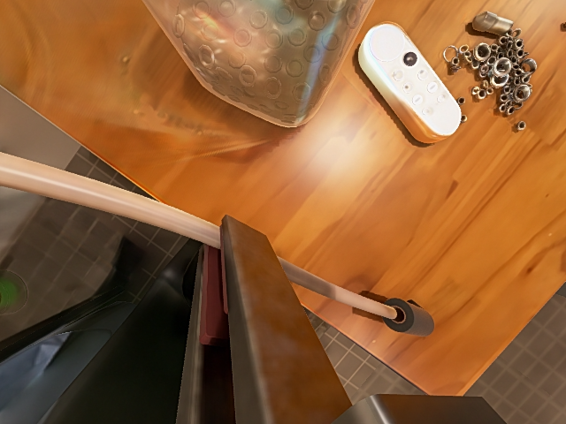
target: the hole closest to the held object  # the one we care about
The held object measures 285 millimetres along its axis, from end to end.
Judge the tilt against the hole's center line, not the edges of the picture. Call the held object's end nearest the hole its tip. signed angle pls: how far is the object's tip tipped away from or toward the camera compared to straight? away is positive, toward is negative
-4°

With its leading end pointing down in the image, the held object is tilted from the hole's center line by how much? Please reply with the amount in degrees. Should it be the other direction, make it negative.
0

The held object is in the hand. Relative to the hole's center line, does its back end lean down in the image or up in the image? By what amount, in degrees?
0°

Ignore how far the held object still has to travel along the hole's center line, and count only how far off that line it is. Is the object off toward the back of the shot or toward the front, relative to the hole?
Toward the front

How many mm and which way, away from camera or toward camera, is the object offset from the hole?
2.1 mm toward the camera.
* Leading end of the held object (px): (391, 312)
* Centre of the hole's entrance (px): (396, 314)
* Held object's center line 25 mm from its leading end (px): (374, 307)
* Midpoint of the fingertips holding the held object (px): (234, 243)
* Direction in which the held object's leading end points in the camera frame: [0.76, 0.41, 0.51]
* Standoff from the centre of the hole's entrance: 16.0 mm
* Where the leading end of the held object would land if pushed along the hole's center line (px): (399, 315)
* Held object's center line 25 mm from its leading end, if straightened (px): (377, 308)
